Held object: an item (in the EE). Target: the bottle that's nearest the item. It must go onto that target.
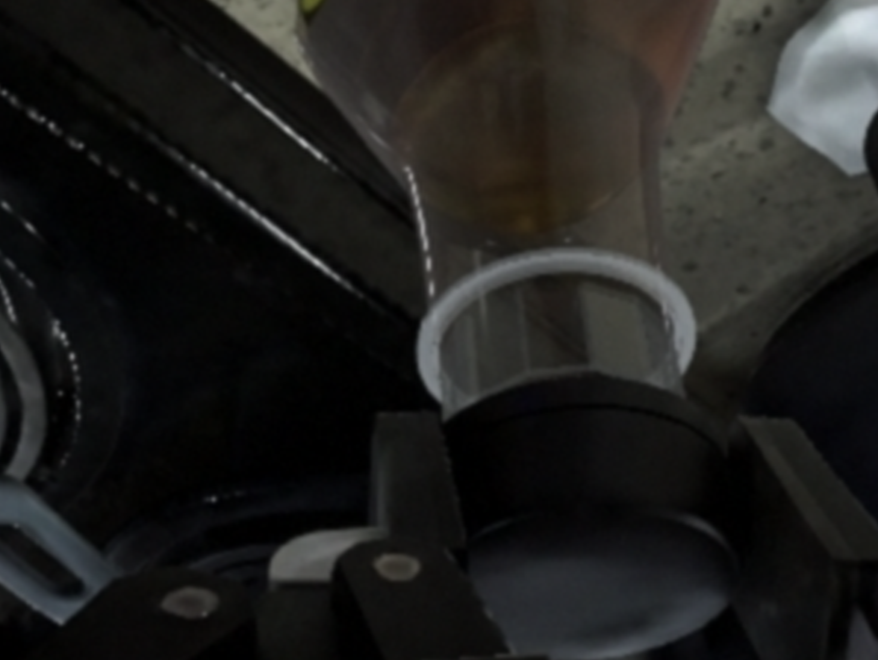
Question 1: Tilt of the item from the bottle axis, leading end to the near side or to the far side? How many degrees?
Near side, 1°
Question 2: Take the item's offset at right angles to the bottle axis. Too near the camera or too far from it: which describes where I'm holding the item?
Too near the camera.
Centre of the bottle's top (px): (566, 442)
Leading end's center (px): (566, 466)
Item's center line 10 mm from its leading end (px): (576, 534)
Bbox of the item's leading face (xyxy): [415, 372, 720, 545]
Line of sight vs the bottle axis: 53°
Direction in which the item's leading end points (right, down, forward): [-0.01, -0.75, 0.66]
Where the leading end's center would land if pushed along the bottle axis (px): (560, 412)
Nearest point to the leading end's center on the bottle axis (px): (573, 495)
